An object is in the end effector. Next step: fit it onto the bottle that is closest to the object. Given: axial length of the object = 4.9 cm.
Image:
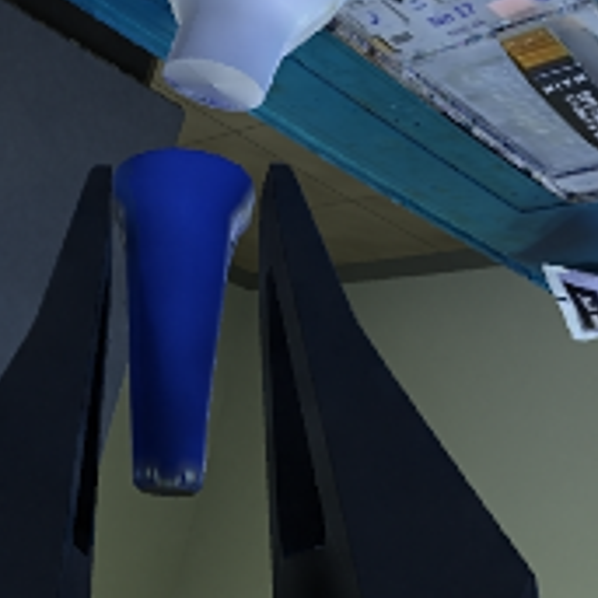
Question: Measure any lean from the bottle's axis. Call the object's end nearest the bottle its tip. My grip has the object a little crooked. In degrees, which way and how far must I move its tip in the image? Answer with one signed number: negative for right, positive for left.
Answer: -10°
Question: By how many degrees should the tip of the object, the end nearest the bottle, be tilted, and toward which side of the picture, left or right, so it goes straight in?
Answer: 10° to the right
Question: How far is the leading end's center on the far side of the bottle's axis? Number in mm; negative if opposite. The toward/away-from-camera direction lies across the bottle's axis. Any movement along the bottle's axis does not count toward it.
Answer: -0.3
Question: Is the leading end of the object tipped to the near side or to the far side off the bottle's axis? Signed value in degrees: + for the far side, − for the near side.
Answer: 10
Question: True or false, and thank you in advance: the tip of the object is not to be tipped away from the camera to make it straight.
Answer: True
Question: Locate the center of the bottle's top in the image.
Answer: (213,85)
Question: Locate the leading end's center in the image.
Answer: (183,183)
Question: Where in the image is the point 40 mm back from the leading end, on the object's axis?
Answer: (167,427)
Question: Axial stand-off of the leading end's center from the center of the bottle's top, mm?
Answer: 18.5 mm
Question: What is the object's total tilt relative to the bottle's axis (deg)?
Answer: 14 deg
